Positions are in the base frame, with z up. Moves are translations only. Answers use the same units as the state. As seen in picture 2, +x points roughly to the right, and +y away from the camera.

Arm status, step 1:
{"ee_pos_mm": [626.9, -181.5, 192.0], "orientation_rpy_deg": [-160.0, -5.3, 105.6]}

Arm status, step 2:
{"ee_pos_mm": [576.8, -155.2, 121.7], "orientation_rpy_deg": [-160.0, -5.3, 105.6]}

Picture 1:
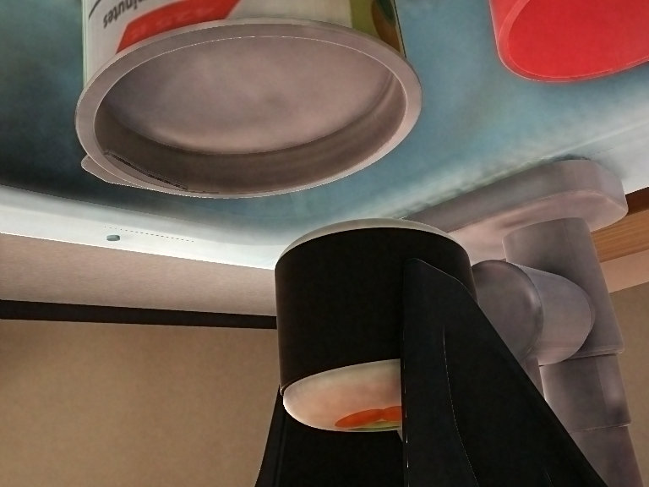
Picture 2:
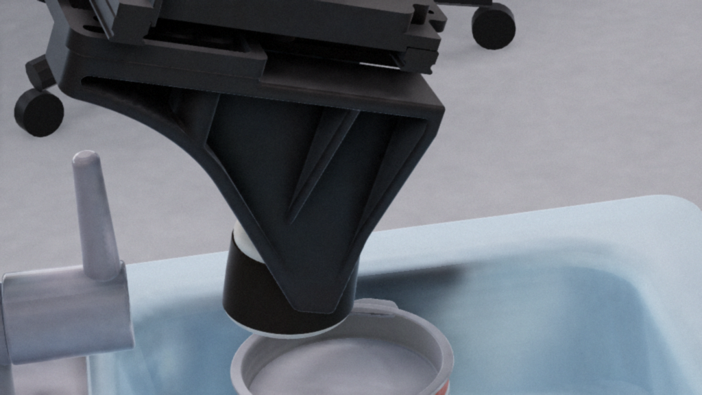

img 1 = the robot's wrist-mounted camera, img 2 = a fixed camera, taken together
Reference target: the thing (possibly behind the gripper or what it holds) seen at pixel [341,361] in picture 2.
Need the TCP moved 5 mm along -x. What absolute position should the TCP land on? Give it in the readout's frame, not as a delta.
[571.8, -155.2, 121.7]
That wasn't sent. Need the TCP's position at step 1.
[626.9, -181.5, 192.0]
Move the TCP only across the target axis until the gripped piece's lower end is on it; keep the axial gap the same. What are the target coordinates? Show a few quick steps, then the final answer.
Now at [576.8, -155.2, 121.7]
Move by [14.7, 13.3, 0.0]
x: 576.8 + 14.7 = 591.5
y: -155.2 + 13.3 = -141.9
z: 121.7 + 0.0 = 121.7
Answer: [591.5, -141.9, 121.7]
